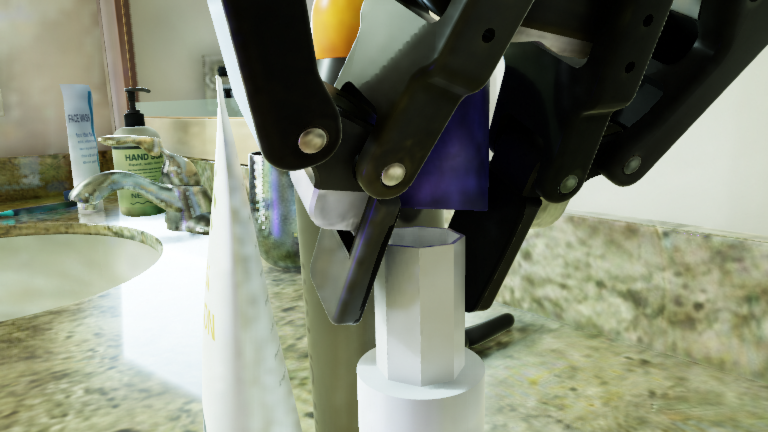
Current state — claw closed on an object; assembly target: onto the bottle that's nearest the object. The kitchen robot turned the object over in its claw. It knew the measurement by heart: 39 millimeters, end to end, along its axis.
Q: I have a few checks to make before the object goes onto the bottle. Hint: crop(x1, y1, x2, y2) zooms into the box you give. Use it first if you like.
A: crop(300, 120, 510, 330)
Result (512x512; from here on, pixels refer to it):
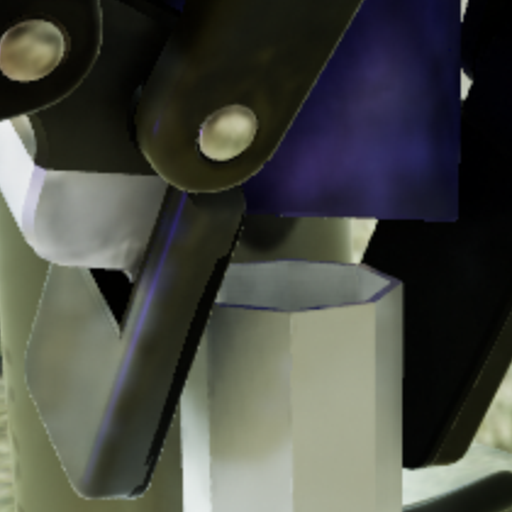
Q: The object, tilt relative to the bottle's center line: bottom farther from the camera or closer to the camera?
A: Closer
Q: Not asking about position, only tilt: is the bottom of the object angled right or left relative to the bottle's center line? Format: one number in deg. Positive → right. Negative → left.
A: -3
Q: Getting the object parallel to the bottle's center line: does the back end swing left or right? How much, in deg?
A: Left, 3°
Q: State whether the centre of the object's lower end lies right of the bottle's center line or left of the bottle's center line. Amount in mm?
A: Left, 0.1 mm
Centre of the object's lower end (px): (288, 216)
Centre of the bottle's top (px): (289, 283)
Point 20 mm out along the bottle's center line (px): (287, 94)
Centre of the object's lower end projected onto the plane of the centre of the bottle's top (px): (288, 284)
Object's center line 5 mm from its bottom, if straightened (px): (287, 169)
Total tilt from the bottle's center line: 11°
